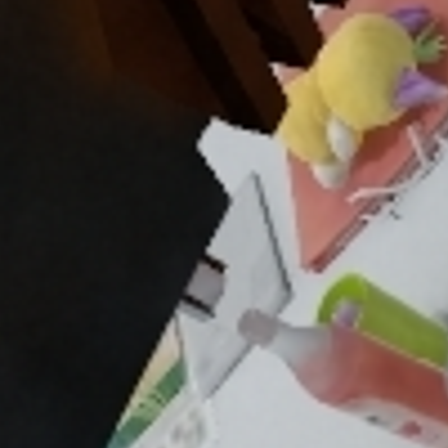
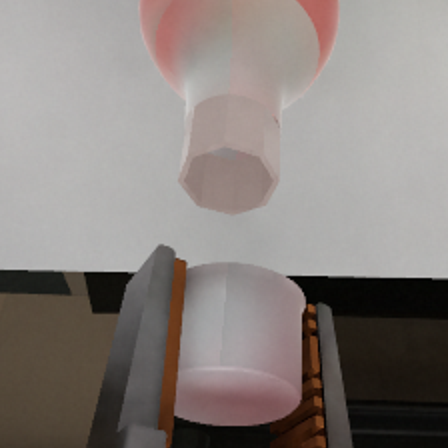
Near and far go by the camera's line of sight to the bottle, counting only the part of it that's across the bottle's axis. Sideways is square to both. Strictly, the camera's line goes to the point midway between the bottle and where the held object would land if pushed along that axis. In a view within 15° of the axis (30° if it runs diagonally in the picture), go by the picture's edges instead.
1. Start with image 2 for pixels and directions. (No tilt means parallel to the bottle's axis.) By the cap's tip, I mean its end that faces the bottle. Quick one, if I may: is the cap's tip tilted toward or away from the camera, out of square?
Toward
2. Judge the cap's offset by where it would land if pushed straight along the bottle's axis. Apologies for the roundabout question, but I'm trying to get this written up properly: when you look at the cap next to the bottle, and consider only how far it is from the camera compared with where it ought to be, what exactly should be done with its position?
Move it closer to the camera
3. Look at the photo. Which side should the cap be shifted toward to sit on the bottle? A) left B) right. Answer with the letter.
A
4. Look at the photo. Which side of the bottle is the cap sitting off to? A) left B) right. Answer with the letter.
B
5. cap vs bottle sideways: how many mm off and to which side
3 mm, right
